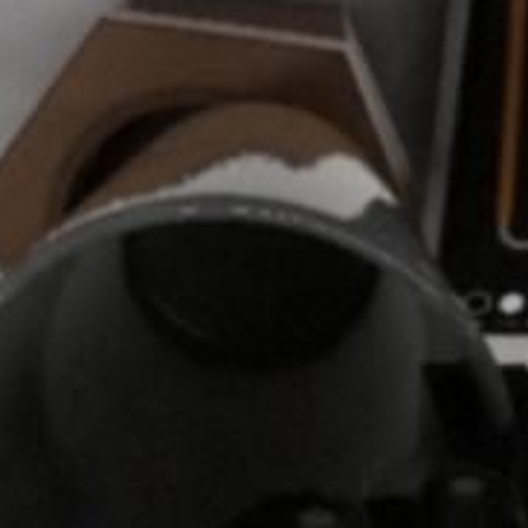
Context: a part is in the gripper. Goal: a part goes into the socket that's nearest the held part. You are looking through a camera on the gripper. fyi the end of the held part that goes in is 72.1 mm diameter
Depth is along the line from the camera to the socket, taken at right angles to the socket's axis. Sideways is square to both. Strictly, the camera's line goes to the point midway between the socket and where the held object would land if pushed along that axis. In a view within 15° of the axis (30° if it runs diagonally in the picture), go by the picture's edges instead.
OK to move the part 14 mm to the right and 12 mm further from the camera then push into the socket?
Not yet. That move goes the wrong way. Tilt the part's tail end 4 degrees to the left, pivoting on its leading end. Move the part 14 mm to the left and 12 mm further from the camera. Then slide it straight in.
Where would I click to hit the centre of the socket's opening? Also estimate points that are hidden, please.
(194, 240)
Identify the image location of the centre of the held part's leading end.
(253, 239)
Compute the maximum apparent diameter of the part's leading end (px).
278
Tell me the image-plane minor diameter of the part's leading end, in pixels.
265
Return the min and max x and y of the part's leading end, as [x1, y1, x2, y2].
[115, 102, 392, 368]
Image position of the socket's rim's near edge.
(253, 119)
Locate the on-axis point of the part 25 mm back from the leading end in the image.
(249, 270)
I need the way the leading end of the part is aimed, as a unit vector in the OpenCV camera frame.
[0.02, -0.26, 0.96]
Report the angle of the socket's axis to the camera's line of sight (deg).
18
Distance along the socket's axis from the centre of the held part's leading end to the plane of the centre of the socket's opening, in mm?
Hard to tell from this far: probably 2 to 32 mm. A closer look would settle it.
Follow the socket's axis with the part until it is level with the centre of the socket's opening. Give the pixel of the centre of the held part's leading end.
(259, 225)
